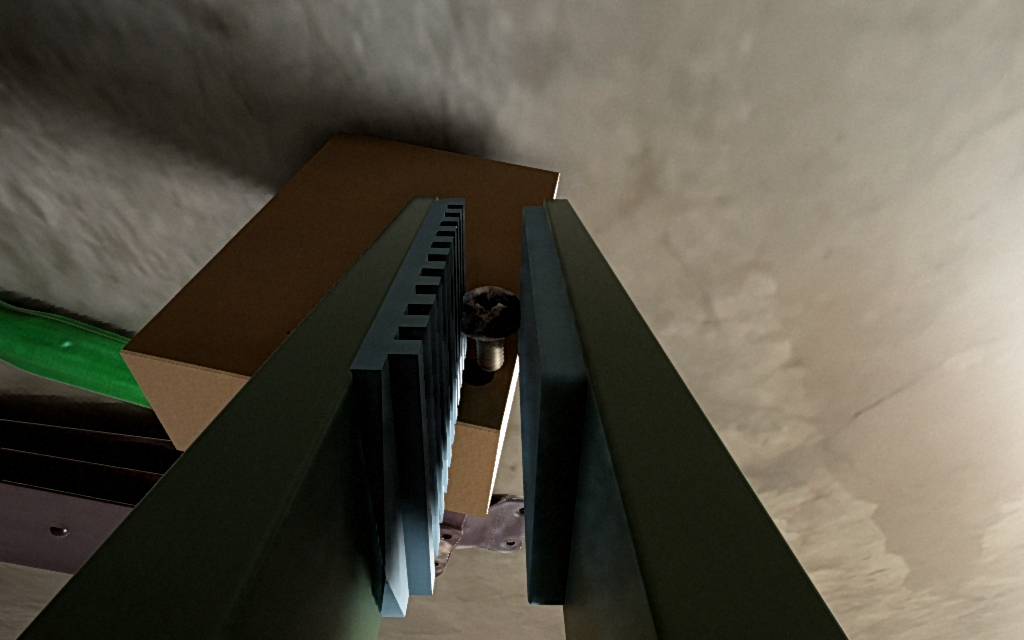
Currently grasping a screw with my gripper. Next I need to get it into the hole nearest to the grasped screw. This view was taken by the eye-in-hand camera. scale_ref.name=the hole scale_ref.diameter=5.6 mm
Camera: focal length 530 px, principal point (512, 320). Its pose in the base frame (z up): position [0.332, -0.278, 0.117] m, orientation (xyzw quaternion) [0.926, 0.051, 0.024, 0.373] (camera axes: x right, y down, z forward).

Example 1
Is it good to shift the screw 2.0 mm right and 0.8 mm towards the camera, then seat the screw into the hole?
Not yet. That move goes the wrong way. Swing the screw's back end 6.0° right, pivoting on its leading end. Shift the screw 2.0 mm left and 0.8 mm towards the camera. Then guide it straight in.
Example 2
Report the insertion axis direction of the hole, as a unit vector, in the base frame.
[0.00, -1.00, 0.00]
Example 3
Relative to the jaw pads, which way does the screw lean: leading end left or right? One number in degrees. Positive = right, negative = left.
1.3
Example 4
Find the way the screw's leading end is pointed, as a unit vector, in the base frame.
[0.11, -0.99, -0.02]
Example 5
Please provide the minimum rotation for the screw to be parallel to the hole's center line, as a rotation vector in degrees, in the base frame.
[-1, 0, -6]
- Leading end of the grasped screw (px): (490, 362)
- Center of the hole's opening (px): (476, 372)
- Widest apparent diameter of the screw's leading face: 26 px
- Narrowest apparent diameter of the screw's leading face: 20 px
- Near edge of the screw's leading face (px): (489, 372)
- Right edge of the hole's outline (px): (494, 374)
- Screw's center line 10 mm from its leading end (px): (489, 318)
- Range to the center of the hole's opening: 8.6 cm
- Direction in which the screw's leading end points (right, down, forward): [-0.01, 0.70, 0.71]
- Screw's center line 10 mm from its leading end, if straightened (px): (496, 317)
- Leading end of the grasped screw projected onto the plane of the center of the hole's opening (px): (489, 369)
